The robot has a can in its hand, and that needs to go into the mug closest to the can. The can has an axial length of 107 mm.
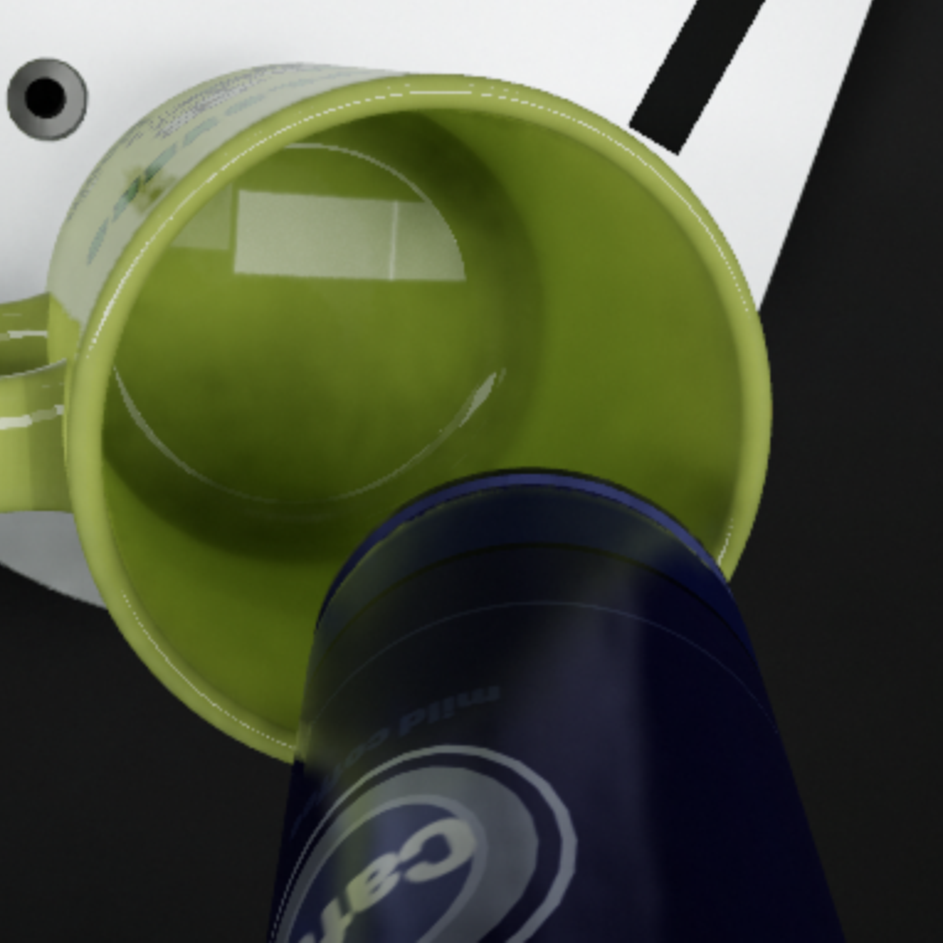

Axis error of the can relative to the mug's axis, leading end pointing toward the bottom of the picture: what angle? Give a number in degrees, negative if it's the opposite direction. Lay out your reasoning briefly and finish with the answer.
Leading end at [527, 665]
30 mm back along its center line: [538, 805]
If it were straight, that would be at [612, 763]
The difference has a component of 40.6 px toward the bottom of the picture
At about 9.26 px/mm, that's 40.6 / 9.26 = 4.4 mm
Its rear end leans asin(4.4 / 30) = 8° that way, so its leading end points toward the top of the picture
Answer: -8
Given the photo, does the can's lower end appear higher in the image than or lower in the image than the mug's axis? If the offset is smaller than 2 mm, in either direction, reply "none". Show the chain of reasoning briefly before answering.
Leading end at [527, 665], mug at [435, 444]
Gap along the axis ≈ 10.7 mm
Pushed straight in, it lands at [501, 636]
Its miss has a component of 195.2 px toward the bottom of the picture
Scale that way ≈ 8.08 px/mm
Offset = 195.2 / 8.08 = 24.2 mm
Answer: lower
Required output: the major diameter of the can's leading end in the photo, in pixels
433
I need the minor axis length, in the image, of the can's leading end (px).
382
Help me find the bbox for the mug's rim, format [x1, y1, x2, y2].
[100, 108, 750, 756]
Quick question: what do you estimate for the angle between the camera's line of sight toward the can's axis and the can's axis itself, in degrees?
28
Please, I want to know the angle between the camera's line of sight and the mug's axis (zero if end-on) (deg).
19
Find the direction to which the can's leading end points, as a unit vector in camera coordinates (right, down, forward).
[0.04, -0.37, 0.93]
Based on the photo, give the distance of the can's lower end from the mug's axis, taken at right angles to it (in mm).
25.6
